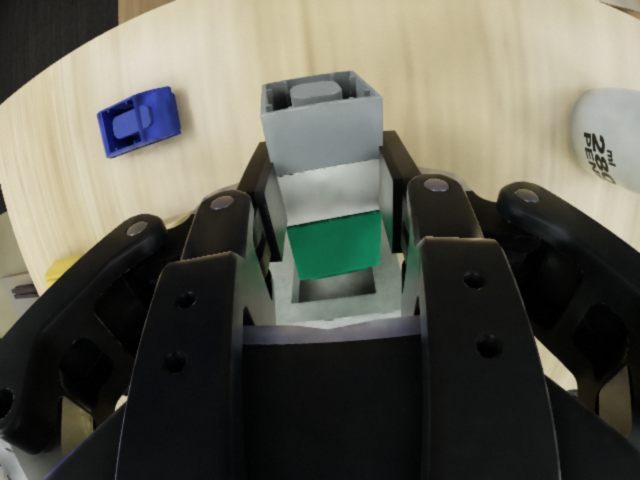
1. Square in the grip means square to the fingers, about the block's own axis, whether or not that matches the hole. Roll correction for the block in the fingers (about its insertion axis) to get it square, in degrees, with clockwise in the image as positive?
9°

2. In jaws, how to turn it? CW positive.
+9°

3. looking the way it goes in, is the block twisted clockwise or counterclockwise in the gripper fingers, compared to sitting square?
counterclockwise

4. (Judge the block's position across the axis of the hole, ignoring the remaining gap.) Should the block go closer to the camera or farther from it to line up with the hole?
Closer

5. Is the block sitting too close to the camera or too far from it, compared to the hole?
Too far

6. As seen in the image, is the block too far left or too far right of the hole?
Too far right

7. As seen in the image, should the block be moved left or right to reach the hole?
Left

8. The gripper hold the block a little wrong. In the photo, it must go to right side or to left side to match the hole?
Left side

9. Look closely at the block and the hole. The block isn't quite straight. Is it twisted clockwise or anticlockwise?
anticlockwise

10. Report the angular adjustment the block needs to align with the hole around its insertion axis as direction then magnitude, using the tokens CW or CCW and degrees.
CW 9

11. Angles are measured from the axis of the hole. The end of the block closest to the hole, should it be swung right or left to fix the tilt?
It should be swung right.

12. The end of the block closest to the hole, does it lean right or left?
It leans left.
